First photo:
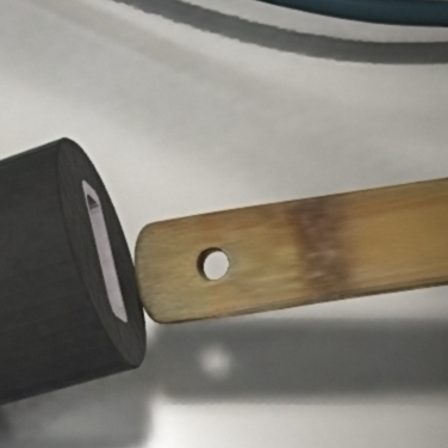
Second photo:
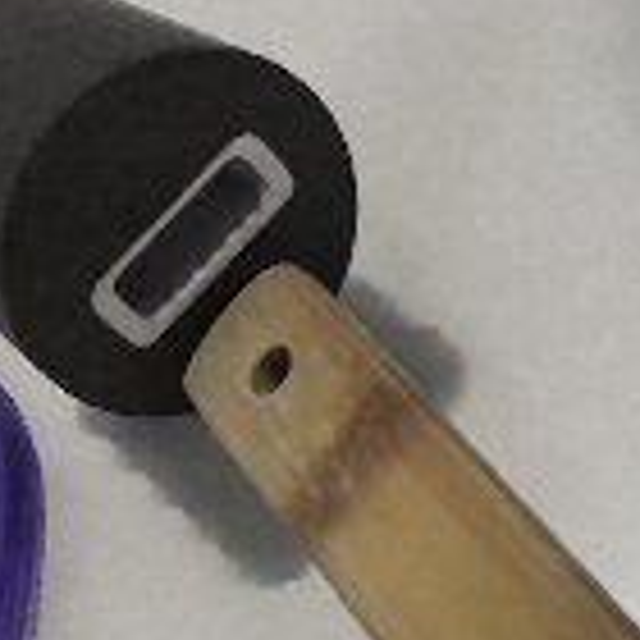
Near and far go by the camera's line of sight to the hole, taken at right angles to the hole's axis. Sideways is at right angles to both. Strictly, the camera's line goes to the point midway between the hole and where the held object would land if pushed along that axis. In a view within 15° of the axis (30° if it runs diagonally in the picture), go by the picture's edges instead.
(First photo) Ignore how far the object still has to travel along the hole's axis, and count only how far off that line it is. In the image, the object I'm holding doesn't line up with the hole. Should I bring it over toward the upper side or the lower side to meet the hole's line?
upper
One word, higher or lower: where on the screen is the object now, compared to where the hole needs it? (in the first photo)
lower
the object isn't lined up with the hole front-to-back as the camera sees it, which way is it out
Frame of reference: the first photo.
back, away from the camera
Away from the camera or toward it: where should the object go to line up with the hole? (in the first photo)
Toward it
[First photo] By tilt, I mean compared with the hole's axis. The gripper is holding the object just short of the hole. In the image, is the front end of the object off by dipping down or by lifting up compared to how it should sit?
up
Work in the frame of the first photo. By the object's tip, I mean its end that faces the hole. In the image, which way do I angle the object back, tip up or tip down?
Tip down
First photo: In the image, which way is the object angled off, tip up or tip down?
Tip up
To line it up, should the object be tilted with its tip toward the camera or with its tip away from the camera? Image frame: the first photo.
Tilt it 3° with its tip toward the camera.
